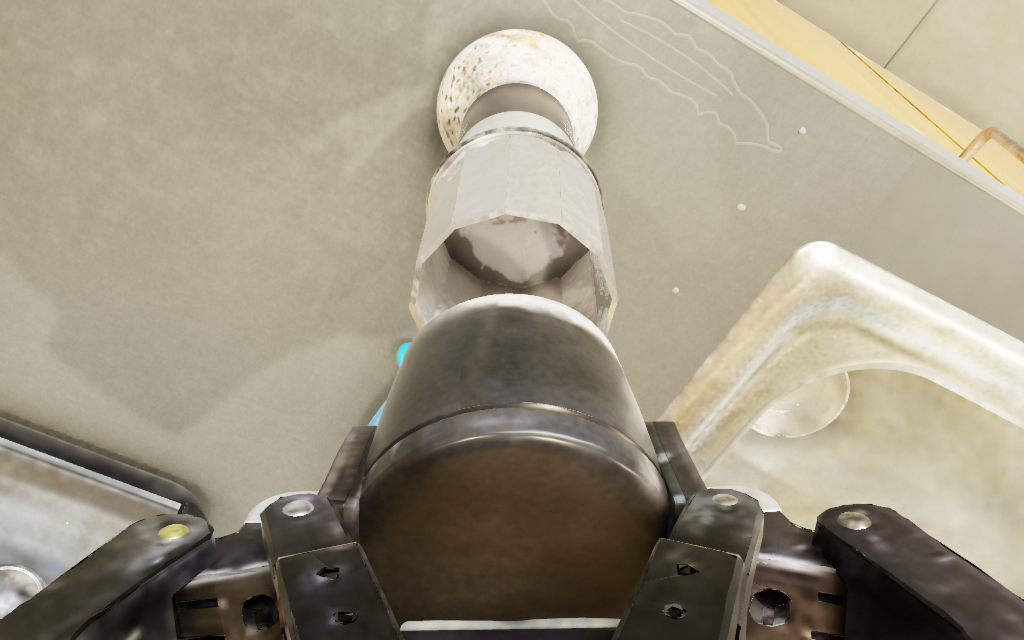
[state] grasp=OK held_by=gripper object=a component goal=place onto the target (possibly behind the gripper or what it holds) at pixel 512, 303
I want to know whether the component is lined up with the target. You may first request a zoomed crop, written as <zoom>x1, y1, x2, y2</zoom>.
<zoom>170, 130, 680, 640</zoom>
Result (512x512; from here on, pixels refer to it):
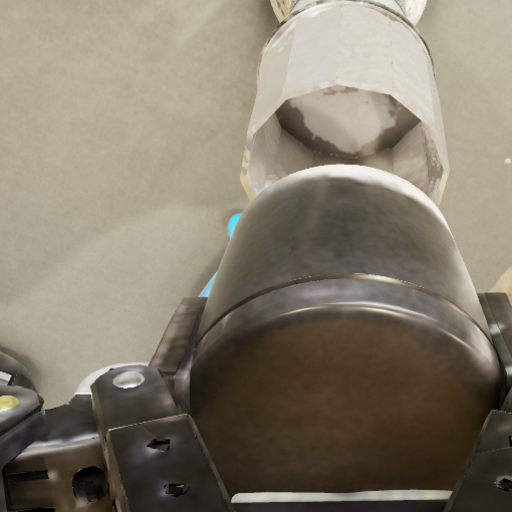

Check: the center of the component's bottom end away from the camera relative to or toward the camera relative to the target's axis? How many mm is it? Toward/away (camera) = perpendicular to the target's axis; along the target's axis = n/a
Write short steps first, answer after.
Leading end at [341, 257], target at [343, 174]
Gap along the axis ≈ 18.2 mm
Pushed straight on, it lands at [343, 213]
Its miss has a component of 38.7 px away from the camera
Scale that way ≈ 3.53 px/mm
Offset = 38.7 / 3.53 = 11.0 mm
Answer: 11.0 mm away

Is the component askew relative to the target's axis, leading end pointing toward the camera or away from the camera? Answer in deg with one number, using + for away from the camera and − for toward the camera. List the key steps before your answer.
If it were straight, the component would be seen about 36° from end-on
It's seen about 37° from end-on
Its tail end leans 37 - 36 = 1° away from the camera, so its leading end points toward the camera
Answer: -1

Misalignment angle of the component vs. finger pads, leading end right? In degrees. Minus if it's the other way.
0

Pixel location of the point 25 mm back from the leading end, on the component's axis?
[341, 332]

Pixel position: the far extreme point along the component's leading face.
[338, 340]

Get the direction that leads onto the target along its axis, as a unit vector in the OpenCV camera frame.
[0.02, -0.53, 0.85]

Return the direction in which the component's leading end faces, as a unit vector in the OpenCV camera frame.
[0.00, -0.54, 0.84]
